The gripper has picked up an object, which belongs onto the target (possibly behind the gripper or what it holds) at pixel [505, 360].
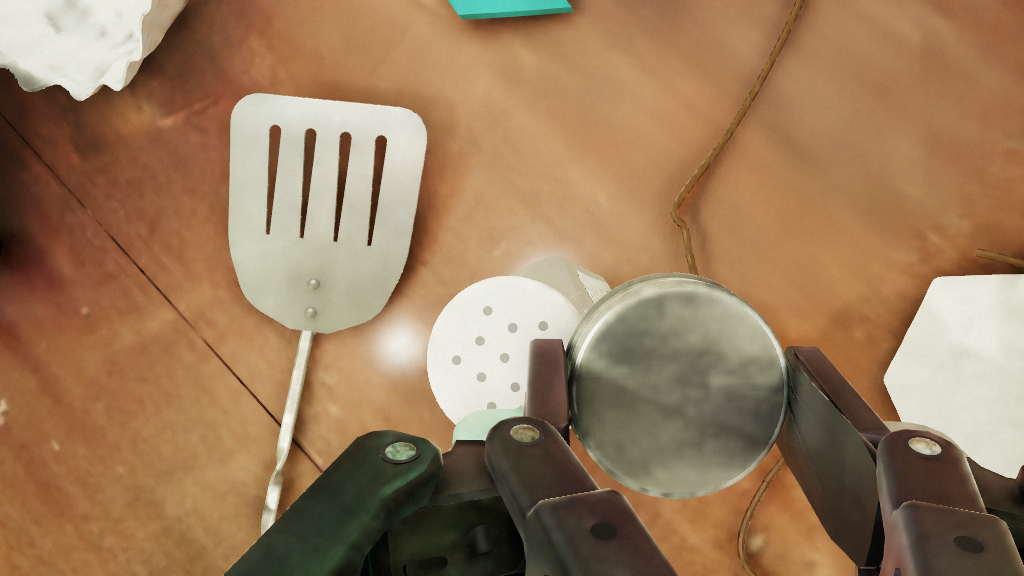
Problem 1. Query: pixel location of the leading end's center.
(668, 380)

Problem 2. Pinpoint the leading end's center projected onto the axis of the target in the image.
(494, 361)

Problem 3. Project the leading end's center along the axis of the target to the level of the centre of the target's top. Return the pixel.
(670, 378)

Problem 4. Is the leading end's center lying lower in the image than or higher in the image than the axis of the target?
Lower

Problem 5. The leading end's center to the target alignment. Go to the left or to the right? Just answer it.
Left

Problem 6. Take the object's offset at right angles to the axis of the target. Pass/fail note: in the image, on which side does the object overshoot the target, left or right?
Right

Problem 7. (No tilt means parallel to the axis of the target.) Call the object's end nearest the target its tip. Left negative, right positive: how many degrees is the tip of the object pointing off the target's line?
-12°

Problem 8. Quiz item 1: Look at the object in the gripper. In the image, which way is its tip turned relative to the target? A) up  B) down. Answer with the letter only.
A
